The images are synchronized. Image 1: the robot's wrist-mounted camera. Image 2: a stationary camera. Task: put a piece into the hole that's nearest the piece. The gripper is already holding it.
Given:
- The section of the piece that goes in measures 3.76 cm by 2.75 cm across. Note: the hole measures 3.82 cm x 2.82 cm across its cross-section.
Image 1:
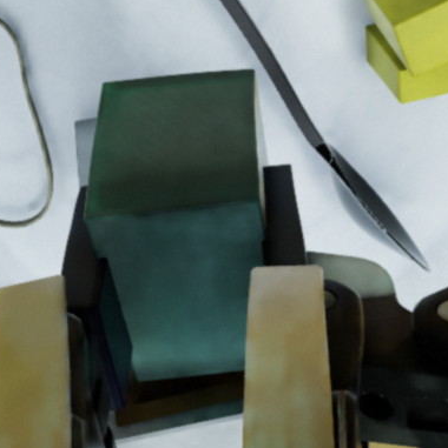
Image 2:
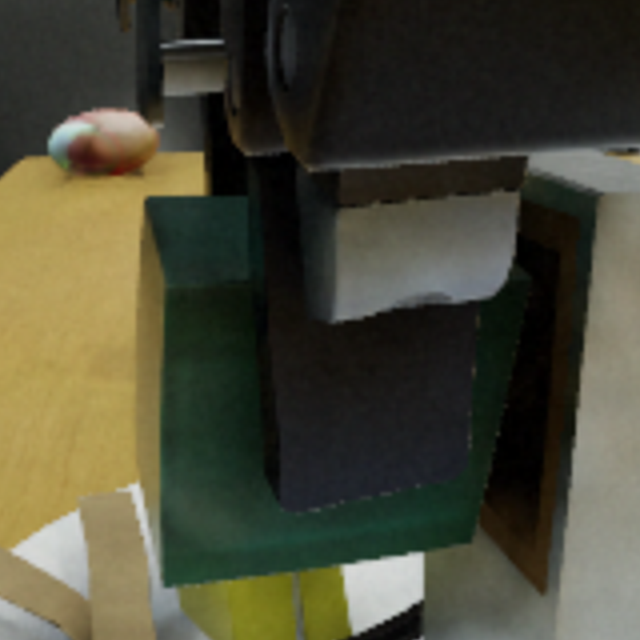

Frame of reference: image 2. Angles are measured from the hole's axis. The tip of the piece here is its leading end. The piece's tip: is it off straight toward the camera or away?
Away, by 3.0°.
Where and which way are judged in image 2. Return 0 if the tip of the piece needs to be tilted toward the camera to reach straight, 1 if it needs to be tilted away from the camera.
0
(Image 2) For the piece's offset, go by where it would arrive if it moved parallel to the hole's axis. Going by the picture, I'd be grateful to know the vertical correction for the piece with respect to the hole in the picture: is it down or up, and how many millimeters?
Down, 1 mm
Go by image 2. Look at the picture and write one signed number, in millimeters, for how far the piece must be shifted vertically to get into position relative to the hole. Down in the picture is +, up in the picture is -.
+1 mm
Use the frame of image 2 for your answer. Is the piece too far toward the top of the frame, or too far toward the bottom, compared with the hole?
Too far toward the top
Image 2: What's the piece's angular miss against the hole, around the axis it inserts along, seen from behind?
9.5 degrees clockwise
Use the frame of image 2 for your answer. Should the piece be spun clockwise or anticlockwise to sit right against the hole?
anticlockwise
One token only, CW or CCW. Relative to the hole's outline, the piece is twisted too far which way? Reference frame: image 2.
CW
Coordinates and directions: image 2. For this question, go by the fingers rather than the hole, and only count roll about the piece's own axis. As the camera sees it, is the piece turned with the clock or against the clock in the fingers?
with
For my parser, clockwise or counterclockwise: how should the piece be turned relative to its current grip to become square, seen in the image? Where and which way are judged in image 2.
counterclockwise
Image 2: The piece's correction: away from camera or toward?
Toward the camera.
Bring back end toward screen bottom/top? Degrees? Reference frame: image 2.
Toward screen bottom, 2.7°
